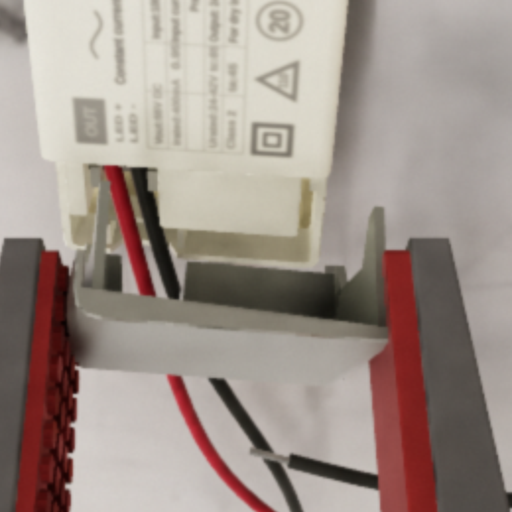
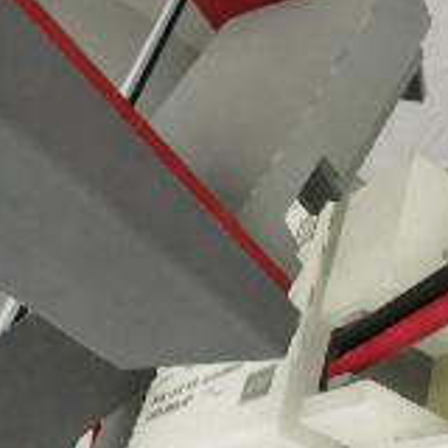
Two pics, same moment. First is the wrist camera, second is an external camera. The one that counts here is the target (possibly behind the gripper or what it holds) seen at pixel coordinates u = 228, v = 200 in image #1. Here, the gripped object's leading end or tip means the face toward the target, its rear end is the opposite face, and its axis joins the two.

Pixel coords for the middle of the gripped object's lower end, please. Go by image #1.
(226, 224)
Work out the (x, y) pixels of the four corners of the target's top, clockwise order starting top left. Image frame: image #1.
(156, 159), (303, 169), (298, 239), (158, 229)
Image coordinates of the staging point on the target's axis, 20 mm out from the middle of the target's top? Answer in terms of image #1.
(216, 304)
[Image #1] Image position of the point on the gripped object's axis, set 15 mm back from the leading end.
(224, 336)
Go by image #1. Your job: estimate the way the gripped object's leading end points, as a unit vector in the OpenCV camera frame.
[0.04, -0.90, 0.43]
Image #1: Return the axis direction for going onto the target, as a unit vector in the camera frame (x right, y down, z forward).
[0.13, -0.60, 0.79]
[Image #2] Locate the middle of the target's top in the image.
(366, 233)
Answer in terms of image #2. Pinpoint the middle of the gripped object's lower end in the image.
(293, 207)
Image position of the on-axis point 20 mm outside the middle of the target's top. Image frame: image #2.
(229, 149)
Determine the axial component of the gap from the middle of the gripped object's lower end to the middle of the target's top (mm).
8.8 mm
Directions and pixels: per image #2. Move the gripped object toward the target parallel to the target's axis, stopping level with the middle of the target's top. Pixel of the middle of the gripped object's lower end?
(350, 241)
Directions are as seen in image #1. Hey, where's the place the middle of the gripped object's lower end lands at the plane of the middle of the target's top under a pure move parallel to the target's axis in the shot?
(231, 182)
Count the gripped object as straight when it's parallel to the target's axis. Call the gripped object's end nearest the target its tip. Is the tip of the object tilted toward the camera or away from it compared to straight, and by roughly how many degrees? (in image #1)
Toward the camera, 27°
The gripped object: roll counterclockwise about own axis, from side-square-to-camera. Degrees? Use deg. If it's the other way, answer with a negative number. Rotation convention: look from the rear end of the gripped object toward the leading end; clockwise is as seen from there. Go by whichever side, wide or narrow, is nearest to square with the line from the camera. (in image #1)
-11
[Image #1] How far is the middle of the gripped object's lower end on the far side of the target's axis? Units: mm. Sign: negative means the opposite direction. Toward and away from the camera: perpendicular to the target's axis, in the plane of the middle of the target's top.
-3.4
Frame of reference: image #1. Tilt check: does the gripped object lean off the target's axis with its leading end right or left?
Left
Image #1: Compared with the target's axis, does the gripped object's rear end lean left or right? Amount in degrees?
Right, 6°
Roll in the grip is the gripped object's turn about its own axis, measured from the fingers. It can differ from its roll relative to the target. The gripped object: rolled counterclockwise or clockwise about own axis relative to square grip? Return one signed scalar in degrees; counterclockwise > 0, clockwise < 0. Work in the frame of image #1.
-12
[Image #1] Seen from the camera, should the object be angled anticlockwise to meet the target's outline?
Yes
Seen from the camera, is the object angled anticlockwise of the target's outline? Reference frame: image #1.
No
